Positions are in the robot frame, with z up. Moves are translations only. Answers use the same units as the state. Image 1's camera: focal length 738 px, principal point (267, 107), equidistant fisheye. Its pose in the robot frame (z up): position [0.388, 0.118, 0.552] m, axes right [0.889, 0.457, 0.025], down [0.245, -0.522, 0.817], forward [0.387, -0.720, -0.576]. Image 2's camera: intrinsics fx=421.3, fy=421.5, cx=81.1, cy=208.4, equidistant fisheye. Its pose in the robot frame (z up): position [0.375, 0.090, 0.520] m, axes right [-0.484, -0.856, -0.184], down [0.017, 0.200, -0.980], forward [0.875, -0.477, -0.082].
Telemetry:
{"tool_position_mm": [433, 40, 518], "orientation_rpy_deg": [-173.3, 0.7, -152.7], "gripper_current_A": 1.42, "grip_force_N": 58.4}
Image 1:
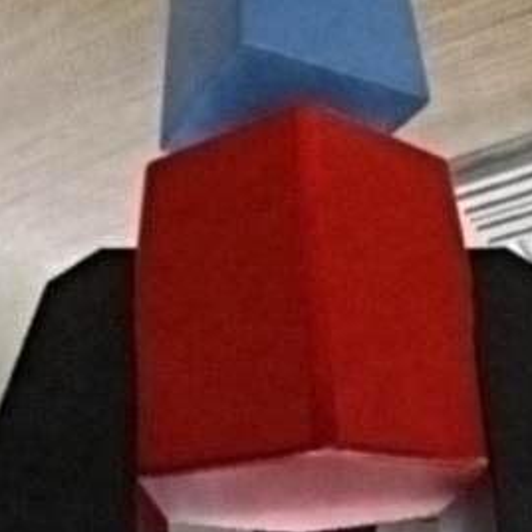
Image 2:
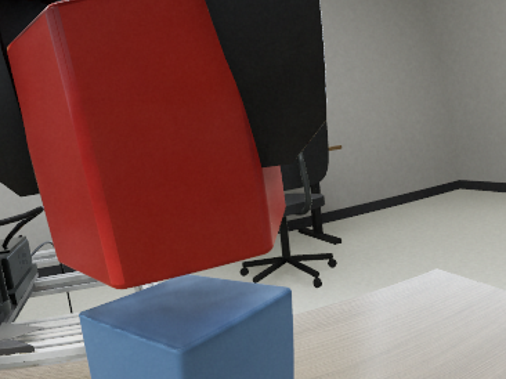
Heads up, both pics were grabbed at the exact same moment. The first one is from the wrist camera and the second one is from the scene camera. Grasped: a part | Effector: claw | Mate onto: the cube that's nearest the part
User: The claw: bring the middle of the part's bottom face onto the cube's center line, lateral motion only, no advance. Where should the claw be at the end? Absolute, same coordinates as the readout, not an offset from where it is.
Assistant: [432, 41, 518]
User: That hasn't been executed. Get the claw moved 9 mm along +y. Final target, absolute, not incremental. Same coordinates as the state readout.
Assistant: [433, 49, 518]
